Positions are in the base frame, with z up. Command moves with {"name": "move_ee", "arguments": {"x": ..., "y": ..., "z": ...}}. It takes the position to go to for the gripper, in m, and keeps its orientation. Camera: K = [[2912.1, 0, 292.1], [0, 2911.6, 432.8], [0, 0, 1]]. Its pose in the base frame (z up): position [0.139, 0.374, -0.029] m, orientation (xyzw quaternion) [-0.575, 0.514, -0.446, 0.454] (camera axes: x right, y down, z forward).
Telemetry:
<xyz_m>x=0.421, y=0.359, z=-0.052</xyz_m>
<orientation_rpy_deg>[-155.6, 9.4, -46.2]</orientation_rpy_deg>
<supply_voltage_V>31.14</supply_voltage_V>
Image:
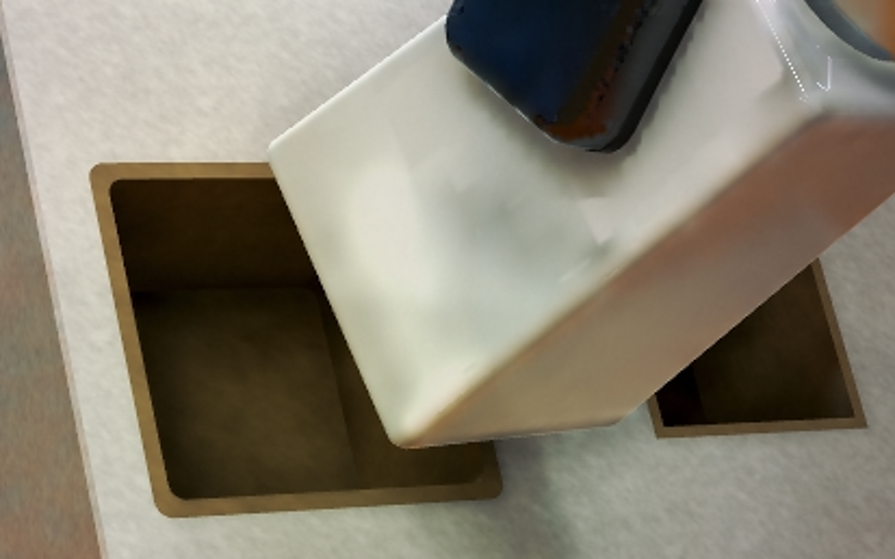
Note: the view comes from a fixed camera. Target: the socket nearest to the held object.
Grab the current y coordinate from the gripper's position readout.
0.359
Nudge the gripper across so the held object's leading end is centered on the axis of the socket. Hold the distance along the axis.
{"name": "move_ee", "arguments": {"x": 0.416, "y": 0.369, "z": -0.051}}
